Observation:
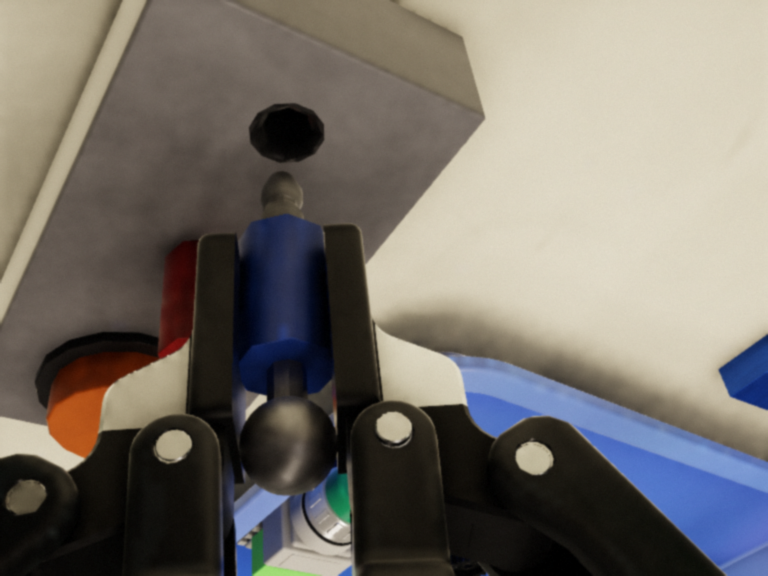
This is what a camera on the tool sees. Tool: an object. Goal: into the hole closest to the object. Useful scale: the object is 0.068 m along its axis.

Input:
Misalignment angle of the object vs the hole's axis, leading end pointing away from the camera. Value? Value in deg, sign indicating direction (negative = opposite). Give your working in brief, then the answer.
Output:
Leading end at (281, 179)
50 mm back along its center line: (287, 391)
If it were straight, that would be at (290, 389)
The difference has a component of 1.1 px farther from the camera
At about 3.63 px/mm, that's 1.1 / 3.63 = 0.3 mm
Its back end leans asin(0.3 / 50) = 0° that way
Answer: 0
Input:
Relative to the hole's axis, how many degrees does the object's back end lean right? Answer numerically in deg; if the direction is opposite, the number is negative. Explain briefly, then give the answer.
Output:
Leading end at (281, 179)
50 mm back along its center line: (287, 391)
If it were straight, that would be at (290, 389)
The difference has a component of 3.0 px left
At about 6.31 px/mm, that's 3.0 / 6.31 = 0.5 mm
Its back end leans asin(0.5 / 50) = 1° that way, so its leading end points right
Answer: -1
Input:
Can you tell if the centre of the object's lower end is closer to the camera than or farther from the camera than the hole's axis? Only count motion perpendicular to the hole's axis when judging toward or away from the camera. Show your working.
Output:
Leading end at (281, 179), hole at (287, 133)
Gap along the axis ≈ 11.2 mm
Pushed straight in, it lands at (279, 143)
Its miss has a component of 9.2 px farther from the camera
Scale that way ≈ 3.88 px/mm
Offset = 9.2 / 3.88 = 2.4 mm
Answer: farther
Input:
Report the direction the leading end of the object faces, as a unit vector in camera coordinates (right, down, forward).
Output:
[-0.09, -0.75, 0.65]
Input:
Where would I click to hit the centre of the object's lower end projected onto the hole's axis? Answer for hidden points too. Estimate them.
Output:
(288, 170)
